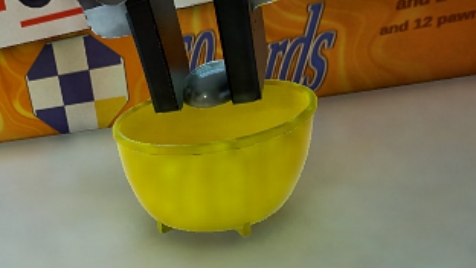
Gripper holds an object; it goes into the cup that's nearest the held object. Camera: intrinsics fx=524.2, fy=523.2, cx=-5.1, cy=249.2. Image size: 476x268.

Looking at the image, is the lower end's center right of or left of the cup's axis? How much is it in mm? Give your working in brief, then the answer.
Lower end at [214, 93], cup at [207, 110]
Gap along the axis ≈ 5.0 mm
Pushed straight in, it lands at [215, 109]
Its miss has a component of 8.3 px right
Scale that way ≈ 3.53 px/mm
Offset = 8.3 / 3.53 = 2.4 mm
Final answer: Right, 2.4 mm
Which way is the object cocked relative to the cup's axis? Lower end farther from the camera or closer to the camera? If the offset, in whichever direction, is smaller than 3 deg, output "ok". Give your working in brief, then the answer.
If it were straight, the object would be seen about 73° from end-on
It's seen about 55° from end-on
Its top leans 73 - 55 = 18° closer to the camera, so its lower end points farther from the camera
Final answer: Farther
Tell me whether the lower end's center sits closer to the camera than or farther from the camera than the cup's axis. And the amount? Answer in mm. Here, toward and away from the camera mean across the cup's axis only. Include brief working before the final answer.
Lower end at [214, 93], cup at [207, 110]
Gap along the axis ≈ 5.0 mm
Pushed straight in, it lands at [215, 109]
Its miss has a component of 0.6 px closer to the camera
Scale that way ≈ 1.07 px/mm
Offset = 0.6 / 1.07 = 0.6 mm
Final answer: Closer, 0.6 mm
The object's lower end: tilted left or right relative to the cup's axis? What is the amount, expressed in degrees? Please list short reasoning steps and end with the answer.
Lower end at [214, 93]
10 mm back along its center line: [208, 65]
If it were straight, that would be at [212, 60]
The difference has a component of 4.5 px left
At about 3.74 px/mm, that's 4.5 / 3.74 = 1.2 mm
Its top leans asin(1.2 / 10) = 7° that way, so its lower end points right
Final answer: Right, 7 deg
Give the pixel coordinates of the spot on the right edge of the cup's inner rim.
[307, 94]
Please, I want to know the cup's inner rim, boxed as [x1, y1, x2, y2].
[119, 80, 307, 145]
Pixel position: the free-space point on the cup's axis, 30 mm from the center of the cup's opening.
[200, 8]
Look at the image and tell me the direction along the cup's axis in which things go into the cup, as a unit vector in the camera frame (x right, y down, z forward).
[0.26, 0.84, 0.48]
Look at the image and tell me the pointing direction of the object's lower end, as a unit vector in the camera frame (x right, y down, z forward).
[0.45, 0.63, 0.64]
